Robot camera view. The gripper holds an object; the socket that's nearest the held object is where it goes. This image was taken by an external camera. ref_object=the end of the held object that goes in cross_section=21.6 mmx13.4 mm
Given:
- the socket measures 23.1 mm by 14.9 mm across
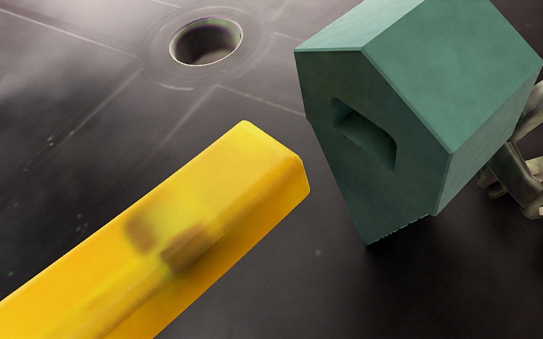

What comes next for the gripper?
Twist the object 6.2 deg clockwise, as seen from its rear end. Shift the object 9 mm toward the bottom of the picture and 6 mm away from the viewer. Then slide it straight in.
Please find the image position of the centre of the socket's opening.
[362, 132]
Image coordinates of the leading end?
[279, 151]
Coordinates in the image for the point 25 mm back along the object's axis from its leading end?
[189, 222]
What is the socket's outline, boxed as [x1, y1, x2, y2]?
[329, 92, 397, 172]
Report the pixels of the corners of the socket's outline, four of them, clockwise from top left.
[329, 92], [397, 139], [394, 172], [333, 127]
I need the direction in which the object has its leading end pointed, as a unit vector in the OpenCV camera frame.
[0.73, -0.57, 0.37]
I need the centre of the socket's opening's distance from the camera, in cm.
11.0 cm
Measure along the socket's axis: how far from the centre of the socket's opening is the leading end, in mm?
23 mm
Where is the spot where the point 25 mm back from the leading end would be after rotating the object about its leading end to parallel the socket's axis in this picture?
[190, 222]
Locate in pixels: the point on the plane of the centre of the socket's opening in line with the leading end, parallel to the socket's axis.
[347, 97]
